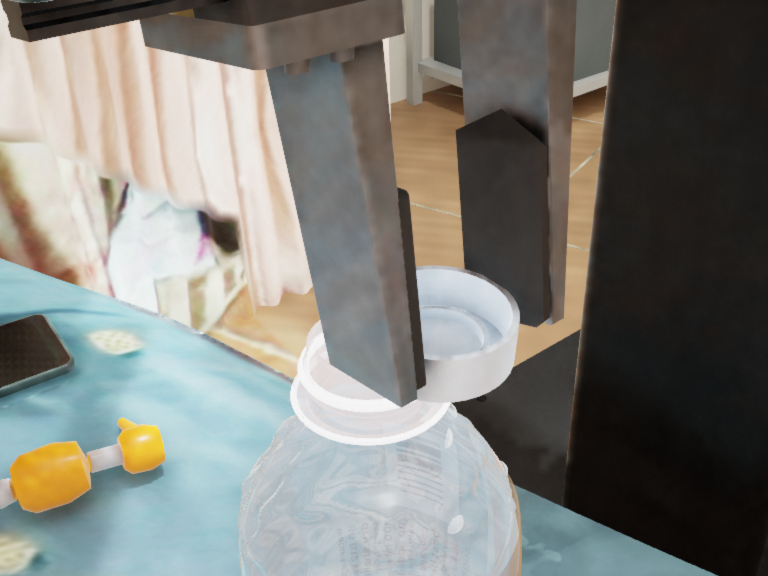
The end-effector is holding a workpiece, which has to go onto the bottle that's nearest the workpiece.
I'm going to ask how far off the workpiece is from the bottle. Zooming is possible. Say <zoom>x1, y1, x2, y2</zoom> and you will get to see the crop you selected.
<zoom>300, 146, 730, 576</zoom>
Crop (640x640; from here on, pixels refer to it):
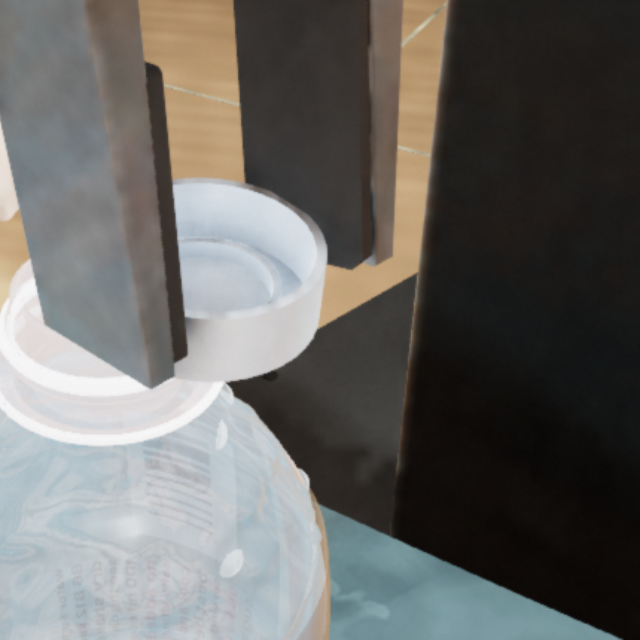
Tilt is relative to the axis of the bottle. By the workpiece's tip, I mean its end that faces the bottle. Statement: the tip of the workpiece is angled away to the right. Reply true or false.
false
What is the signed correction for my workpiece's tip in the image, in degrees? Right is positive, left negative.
3°
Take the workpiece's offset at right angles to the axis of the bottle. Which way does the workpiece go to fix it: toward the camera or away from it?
Away from the camera, 13 mm.
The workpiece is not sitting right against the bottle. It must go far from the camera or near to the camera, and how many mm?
Far from the camera, by 13 mm.
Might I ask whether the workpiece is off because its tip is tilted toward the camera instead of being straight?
No
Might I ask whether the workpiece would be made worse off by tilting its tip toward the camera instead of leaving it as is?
No
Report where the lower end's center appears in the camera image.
(203, 308)
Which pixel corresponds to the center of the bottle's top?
(103, 287)
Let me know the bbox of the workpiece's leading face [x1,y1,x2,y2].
[88, 241, 318, 386]
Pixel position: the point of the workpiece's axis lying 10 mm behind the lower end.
(206, 254)
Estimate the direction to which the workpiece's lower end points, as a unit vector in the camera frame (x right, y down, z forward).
[-0.02, 0.82, 0.57]
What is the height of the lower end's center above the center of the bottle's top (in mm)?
5 mm
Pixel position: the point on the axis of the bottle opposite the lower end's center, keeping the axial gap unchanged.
(101, 260)
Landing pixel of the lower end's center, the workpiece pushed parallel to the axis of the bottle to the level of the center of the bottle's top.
(202, 337)
